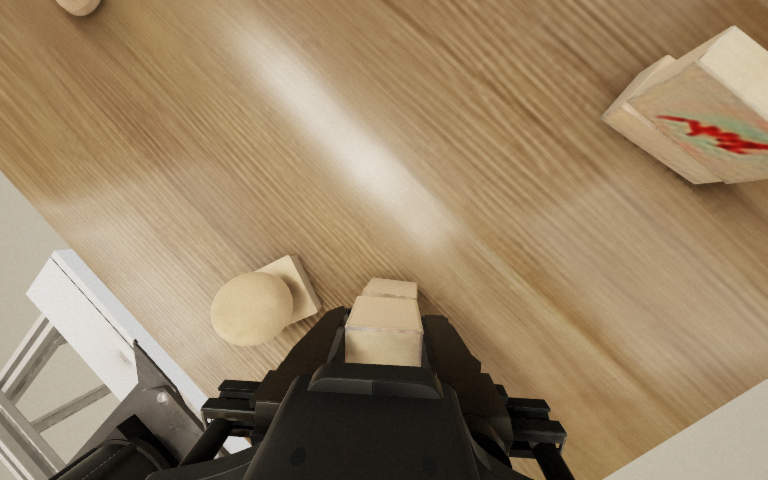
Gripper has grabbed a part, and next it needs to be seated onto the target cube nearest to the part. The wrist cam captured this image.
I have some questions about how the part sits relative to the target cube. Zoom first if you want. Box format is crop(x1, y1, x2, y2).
crop(320, 270, 440, 390)
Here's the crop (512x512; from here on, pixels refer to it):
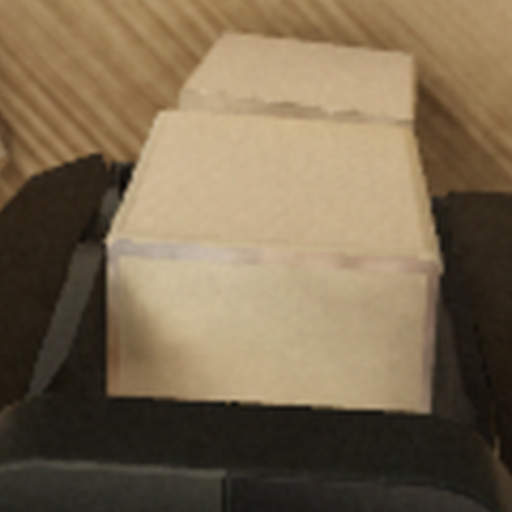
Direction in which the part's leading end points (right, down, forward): [0.05, -0.15, 0.99]
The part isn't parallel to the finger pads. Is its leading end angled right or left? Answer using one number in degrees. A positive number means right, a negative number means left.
0.0
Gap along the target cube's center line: 5 mm
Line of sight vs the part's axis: 29.6°
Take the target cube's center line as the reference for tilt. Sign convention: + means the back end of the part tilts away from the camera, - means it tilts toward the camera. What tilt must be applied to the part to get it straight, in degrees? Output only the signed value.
-2.1
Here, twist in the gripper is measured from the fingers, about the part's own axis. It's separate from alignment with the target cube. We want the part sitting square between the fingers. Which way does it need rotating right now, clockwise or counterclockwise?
It needs rotating counterclockwise, by 1.7°.
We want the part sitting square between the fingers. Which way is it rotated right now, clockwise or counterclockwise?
Right now it's rotated clockwise, by 1.7°.
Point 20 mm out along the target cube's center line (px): x=261, y=295
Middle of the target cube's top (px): x=285, y=213
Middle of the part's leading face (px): x=281, y=236
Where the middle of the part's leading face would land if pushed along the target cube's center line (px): x=287, y=216
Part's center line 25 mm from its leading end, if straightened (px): x=246, y=356
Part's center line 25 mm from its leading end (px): x=271, y=373
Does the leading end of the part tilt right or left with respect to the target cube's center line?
Left
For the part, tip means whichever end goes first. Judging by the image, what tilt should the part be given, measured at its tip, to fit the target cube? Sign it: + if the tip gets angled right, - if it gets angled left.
6.2°
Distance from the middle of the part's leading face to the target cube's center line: 0 mm
